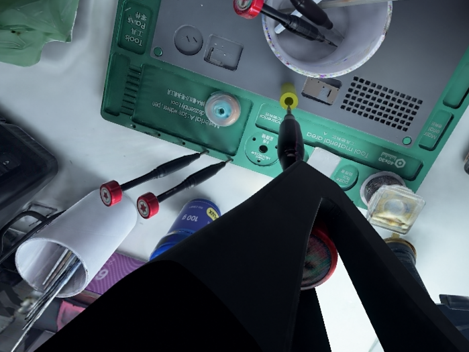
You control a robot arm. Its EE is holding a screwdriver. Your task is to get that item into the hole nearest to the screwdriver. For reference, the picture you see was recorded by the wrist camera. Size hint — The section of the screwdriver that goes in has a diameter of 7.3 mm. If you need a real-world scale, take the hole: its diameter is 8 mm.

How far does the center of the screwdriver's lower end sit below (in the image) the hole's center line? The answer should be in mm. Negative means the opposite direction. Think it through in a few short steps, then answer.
Leading end at [288, 104], hole at [288, 101]
Gap along the axis ≈ 15.7 mm
Pushed straight in, it lands at [288, 99]
Its miss has a component of 1.8 px up in the image
Scale that way ≈ 1.09 px/mm
Offset = 1.8 / 1.09 = 1.7 mm
Answer: -1.7
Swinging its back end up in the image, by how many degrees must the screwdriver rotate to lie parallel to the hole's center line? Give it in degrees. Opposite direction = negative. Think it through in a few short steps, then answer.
Leading end at [288, 104]
50 mm back along its center line: [289, 127]
If it were straight, that would be at [290, 127]
The difference has a component of 0.9 px up in the image
At about 1.6 px/mm, that's 0.9 / 1.6 = 0.6 mm
Its back end leans asin(0.6 / 50) = 1° that way, so its leading end points down in the image
Answer: -1
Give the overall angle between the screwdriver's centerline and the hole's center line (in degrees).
1°
